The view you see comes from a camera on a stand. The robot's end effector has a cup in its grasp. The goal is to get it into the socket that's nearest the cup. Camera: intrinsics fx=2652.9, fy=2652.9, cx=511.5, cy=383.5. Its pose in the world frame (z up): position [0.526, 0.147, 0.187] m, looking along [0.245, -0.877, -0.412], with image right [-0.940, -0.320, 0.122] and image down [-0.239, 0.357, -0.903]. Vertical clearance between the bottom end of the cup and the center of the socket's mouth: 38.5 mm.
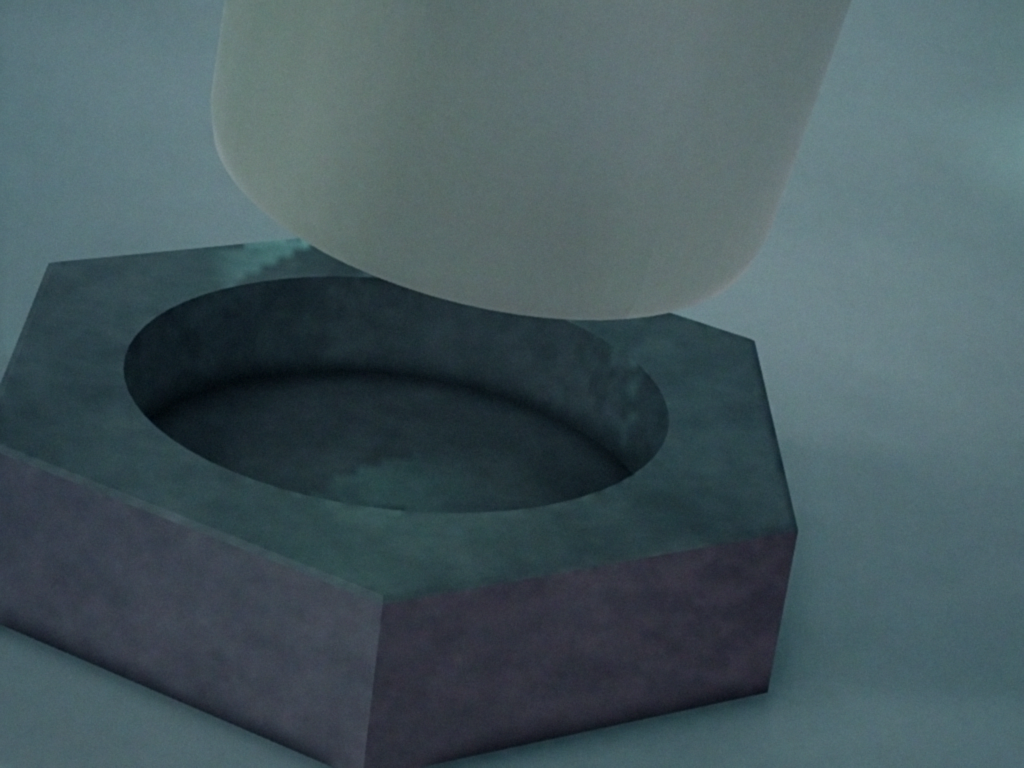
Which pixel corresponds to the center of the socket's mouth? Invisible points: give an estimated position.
(398, 384)

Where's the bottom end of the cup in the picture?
(487, 179)

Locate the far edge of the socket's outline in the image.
(413, 281)

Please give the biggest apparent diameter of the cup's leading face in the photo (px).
557 px

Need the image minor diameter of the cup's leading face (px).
246 px

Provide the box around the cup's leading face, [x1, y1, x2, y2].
[211, 52, 756, 327]

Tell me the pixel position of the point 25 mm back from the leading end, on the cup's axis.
(529, 10)

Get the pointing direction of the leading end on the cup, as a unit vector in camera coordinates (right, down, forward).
[-0.22, 0.84, 0.50]

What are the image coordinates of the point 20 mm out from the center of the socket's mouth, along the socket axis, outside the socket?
(413, 256)

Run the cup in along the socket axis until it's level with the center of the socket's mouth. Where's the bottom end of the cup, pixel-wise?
(454, 436)

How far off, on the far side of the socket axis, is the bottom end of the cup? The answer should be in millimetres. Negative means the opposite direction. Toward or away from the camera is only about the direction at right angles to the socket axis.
-15

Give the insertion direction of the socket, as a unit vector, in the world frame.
[0.00, 0.00, -1.00]

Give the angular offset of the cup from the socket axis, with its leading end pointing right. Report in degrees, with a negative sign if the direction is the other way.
-6

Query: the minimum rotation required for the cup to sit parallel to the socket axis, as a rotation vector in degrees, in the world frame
[4, 8, 0]

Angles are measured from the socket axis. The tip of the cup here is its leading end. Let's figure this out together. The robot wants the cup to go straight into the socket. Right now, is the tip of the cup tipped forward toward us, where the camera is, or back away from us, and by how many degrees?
Back away from us, 6 degrees.

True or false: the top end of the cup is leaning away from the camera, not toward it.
False
